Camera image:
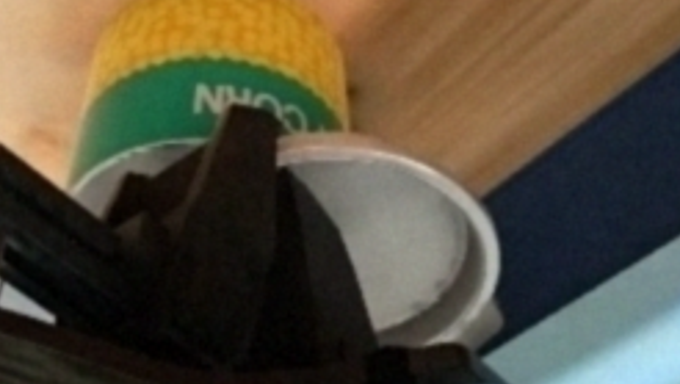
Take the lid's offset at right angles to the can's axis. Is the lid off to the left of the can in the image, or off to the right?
It's off to the right.
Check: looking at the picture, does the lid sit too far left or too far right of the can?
Too far right
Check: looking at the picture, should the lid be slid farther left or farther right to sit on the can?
Farther left
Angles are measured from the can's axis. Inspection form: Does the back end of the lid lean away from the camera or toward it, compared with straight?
The back end leans 3.5° toward the camera.
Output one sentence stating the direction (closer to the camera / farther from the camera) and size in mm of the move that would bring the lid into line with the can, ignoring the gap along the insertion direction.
Move it 7.6 mm farther from the camera.
